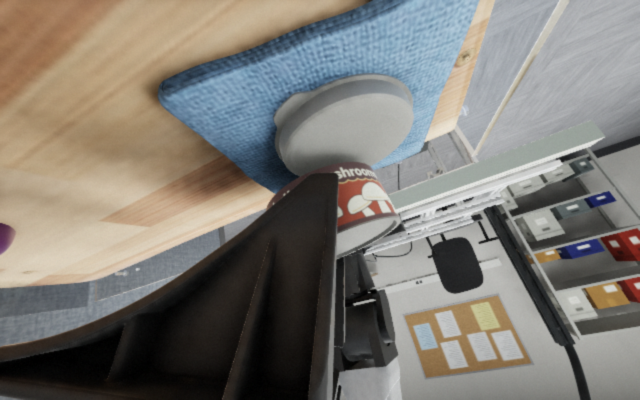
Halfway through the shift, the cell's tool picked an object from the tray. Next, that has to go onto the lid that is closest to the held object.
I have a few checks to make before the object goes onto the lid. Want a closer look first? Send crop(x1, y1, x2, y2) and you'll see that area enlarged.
crop(180, 60, 470, 350)
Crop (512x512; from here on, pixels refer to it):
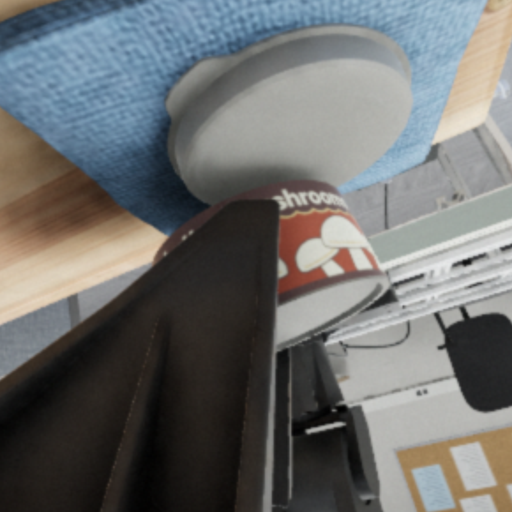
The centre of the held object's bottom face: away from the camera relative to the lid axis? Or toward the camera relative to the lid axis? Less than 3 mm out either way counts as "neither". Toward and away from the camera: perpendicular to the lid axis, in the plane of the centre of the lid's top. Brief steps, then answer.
Leading end at (250, 244), lid at (297, 155)
Gap along the axis ≈ 10.2 mm
Pushed straight on, it lands at (242, 216)
Its miss has a component of 40.2 px away from the camera
Scale that way ≈ 1.52 px/mm
Offset = 40.2 / 1.52 = 26.4 mm
Final answer: away
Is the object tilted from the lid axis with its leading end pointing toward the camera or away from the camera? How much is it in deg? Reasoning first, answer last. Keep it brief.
If it were straight, the object would be seen about 70° from end-on
It's seen about 67° from end-on
Its rear end leans 70 - 67 = 3° toward the camera, so its leading end points away from the camera
Final answer: away, 3°
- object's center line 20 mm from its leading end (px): (274, 299)
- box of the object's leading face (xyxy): [151, 179, 342, 290]
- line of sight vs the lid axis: 60°
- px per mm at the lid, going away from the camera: 1.9
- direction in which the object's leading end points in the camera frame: [-0.36, -0.85, 0.39]
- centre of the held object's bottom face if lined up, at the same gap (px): (309, 188)
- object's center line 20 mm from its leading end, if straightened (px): (267, 302)
